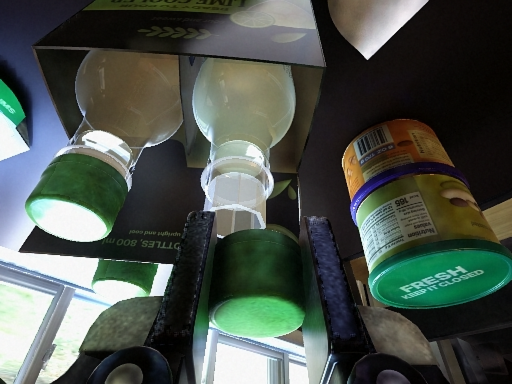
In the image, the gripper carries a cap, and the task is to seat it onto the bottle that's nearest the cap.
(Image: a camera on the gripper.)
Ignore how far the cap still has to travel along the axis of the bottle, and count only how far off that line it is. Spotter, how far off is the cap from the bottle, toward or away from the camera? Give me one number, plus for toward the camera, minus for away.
+4.2 mm

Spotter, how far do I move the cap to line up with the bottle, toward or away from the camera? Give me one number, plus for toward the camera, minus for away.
-4.2 mm

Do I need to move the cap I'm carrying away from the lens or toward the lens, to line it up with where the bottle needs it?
I need to move it away from the lens.

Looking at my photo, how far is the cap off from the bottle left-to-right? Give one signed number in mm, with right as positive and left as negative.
+7.6 mm

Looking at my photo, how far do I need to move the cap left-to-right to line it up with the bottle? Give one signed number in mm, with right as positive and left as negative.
-7.6 mm

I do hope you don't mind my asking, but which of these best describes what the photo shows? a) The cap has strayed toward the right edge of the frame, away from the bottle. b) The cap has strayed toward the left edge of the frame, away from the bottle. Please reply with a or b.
a

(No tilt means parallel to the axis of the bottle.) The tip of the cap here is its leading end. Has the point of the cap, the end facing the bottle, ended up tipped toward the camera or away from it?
Away from it
